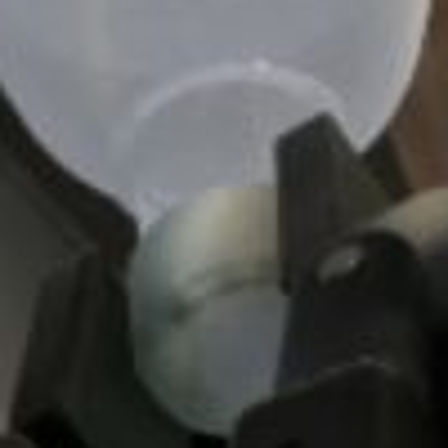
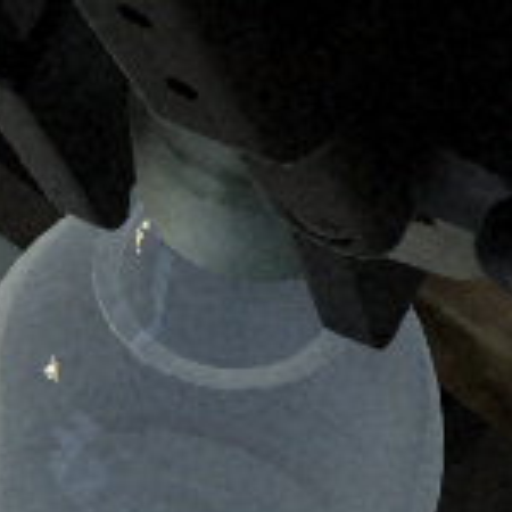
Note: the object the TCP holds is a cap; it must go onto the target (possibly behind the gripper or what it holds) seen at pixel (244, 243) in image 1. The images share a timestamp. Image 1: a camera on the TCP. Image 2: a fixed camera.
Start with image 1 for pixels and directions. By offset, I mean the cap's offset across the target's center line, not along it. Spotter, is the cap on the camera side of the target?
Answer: No
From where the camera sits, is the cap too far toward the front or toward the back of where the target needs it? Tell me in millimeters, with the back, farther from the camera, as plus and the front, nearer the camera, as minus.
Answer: +2.0 mm
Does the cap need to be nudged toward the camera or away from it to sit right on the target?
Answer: Toward it
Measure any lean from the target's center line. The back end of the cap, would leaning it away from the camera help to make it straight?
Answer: Yes
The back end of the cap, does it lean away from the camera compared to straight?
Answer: No
